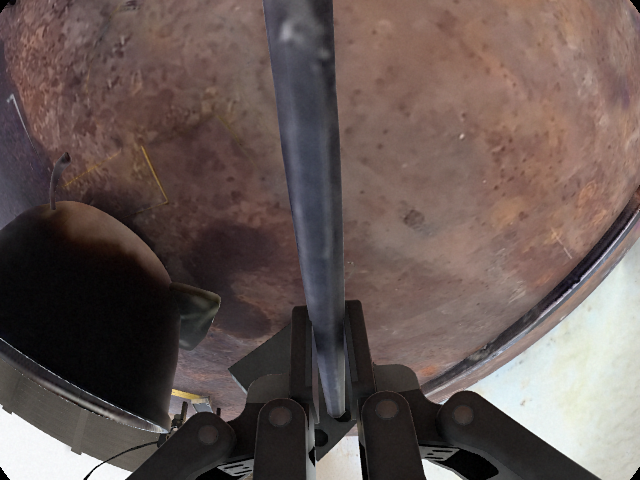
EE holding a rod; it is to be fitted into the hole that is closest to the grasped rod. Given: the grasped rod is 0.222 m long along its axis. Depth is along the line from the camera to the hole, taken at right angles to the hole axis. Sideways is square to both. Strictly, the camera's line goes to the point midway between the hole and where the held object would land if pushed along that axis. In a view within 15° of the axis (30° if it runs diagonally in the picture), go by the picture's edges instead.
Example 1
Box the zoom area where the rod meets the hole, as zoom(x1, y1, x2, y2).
zoom(290, 370, 390, 470)
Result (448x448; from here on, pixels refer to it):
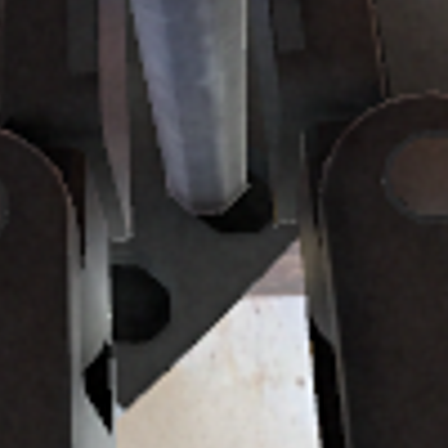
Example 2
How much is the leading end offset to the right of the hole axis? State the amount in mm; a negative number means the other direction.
-4.9
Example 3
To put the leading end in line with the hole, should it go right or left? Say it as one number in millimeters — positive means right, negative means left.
4.9
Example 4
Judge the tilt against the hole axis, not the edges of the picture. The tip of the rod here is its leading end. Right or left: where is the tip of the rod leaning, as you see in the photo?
right
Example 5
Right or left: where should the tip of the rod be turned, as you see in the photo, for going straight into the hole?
left
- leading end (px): [206, 180]
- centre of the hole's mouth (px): [235, 189]
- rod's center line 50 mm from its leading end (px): [196, 77]
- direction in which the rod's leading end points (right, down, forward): [0.07, 0.78, 0.62]
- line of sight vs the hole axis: 17°
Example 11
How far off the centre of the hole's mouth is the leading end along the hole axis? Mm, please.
Hard to tell at this size: probably 0 to 19 mm. A closer look would settle it.
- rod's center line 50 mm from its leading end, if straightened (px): [253, 78]
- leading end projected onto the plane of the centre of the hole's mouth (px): [204, 184]
